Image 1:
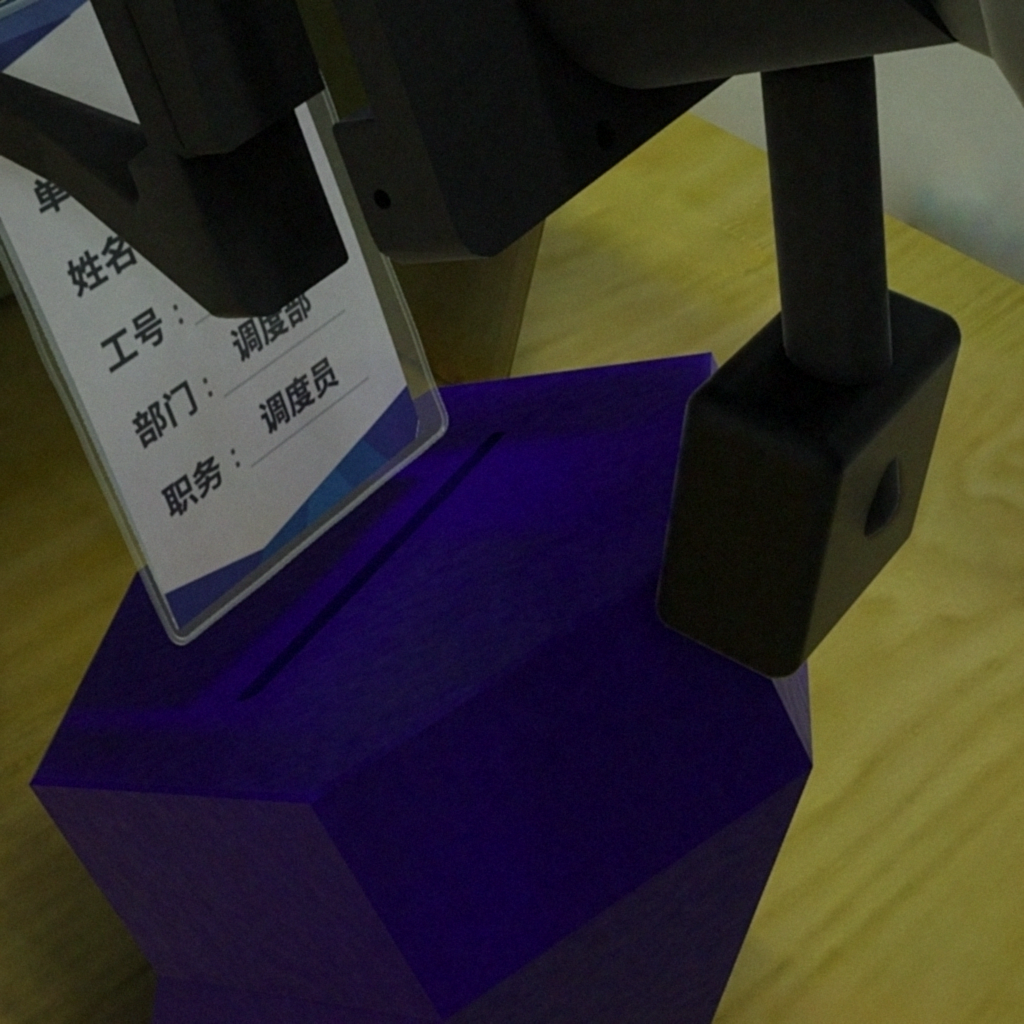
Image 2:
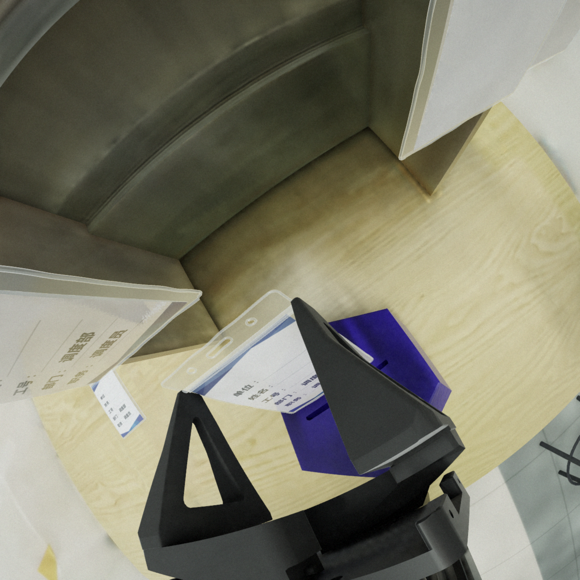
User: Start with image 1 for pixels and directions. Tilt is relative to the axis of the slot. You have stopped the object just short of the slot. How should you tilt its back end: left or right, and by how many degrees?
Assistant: Left, 7°
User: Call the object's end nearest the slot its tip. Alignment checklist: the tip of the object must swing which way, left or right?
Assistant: right
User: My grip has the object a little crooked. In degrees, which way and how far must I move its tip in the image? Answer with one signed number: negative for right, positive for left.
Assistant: -7°
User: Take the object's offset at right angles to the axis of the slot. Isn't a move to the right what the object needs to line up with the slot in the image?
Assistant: Yes
